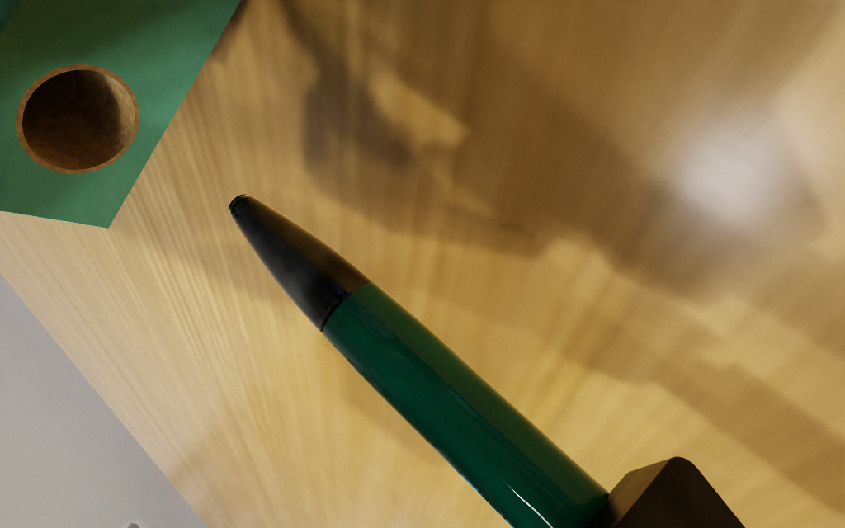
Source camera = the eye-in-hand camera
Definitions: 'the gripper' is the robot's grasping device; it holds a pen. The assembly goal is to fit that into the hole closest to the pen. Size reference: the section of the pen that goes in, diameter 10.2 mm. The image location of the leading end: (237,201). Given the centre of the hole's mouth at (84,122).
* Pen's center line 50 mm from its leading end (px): (512,463)
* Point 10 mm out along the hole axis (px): (131,153)
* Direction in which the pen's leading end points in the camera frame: [-0.74, -0.65, 0.19]
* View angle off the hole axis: 40 deg
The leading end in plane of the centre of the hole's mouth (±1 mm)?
No
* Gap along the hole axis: 28.9 mm
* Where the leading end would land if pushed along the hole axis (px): (93,108)
